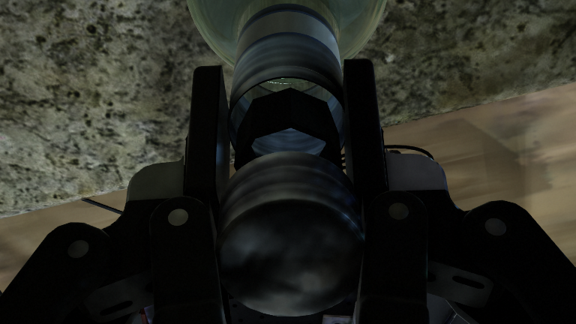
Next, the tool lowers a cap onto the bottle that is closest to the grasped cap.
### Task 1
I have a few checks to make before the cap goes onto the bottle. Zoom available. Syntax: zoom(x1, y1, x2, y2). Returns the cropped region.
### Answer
zoom(180, 80, 400, 300)
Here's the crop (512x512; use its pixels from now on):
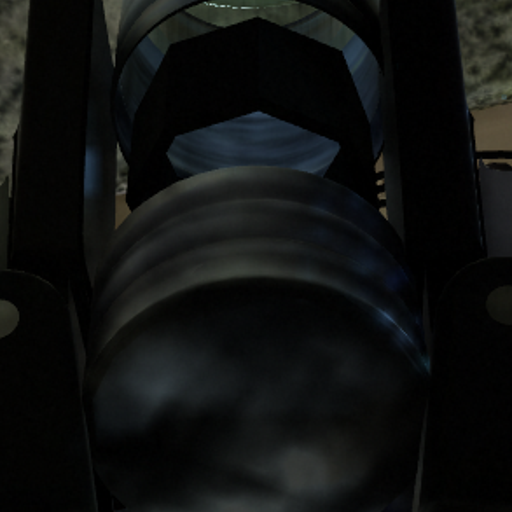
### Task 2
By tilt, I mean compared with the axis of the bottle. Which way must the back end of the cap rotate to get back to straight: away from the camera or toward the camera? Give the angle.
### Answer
Away from the camera, 2°
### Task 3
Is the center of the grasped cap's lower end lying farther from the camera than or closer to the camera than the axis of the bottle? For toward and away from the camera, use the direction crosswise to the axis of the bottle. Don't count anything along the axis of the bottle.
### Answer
farther
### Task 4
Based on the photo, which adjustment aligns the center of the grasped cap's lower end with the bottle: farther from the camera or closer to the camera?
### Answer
closer
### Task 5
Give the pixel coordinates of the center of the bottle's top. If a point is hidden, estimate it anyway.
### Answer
[252, 205]
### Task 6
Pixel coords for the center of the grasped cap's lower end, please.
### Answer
[254, 295]
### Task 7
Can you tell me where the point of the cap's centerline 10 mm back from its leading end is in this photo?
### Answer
[256, 365]
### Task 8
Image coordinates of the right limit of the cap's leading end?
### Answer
[414, 292]
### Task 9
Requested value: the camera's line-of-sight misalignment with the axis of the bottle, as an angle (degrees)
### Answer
36
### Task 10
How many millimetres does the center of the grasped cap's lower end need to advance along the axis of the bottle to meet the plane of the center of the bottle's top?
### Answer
10 mm
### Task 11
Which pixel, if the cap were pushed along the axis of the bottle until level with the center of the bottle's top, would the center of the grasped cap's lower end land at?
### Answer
[253, 231]
